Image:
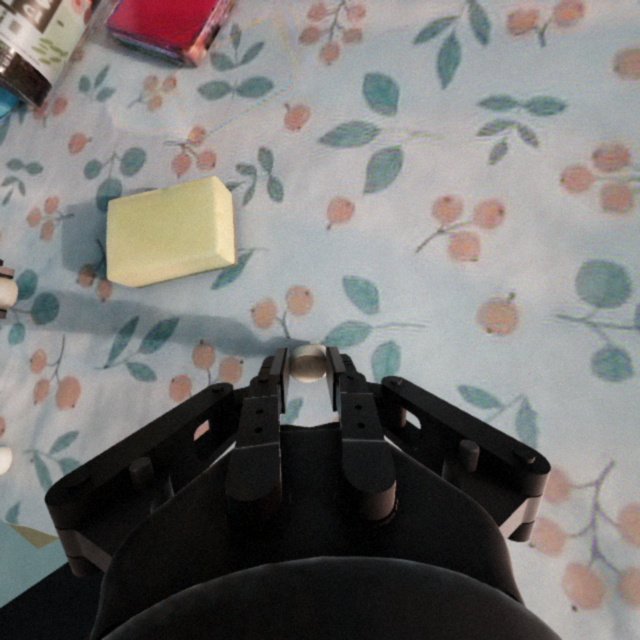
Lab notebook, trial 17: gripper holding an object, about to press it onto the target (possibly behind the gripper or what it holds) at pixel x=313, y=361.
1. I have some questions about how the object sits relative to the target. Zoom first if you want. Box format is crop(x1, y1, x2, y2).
crop(260, 320, 360, 420)
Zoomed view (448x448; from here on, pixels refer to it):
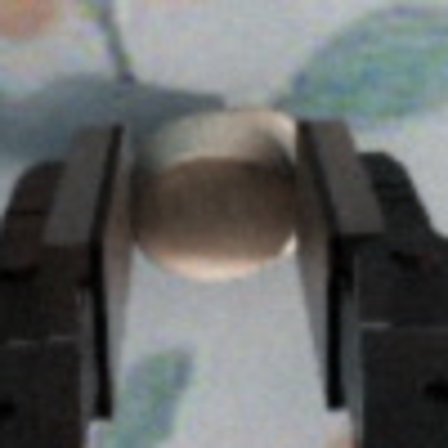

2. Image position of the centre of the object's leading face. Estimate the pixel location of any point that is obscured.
(212, 175)

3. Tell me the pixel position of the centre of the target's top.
(239, 185)

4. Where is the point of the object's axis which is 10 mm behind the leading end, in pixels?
(213, 221)

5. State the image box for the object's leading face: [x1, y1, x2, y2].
[130, 109, 293, 236]

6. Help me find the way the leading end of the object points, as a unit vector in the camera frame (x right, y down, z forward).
[-0.06, -0.52, 0.85]

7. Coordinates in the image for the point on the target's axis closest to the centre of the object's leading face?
(223, 187)

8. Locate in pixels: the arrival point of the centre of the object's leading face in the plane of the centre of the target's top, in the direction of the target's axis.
(228, 173)

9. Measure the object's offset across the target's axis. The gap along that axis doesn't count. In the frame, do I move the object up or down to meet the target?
down

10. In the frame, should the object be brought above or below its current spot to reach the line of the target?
Below

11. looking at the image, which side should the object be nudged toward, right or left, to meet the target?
right

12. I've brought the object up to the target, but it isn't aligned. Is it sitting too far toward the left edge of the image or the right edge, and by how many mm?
The left edge, 1.6 mm

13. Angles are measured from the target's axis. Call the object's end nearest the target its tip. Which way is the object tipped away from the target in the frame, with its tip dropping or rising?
rising

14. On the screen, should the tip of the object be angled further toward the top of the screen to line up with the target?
No

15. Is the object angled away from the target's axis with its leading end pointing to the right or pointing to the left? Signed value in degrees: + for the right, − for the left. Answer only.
-12

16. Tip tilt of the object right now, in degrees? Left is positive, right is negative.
+12°
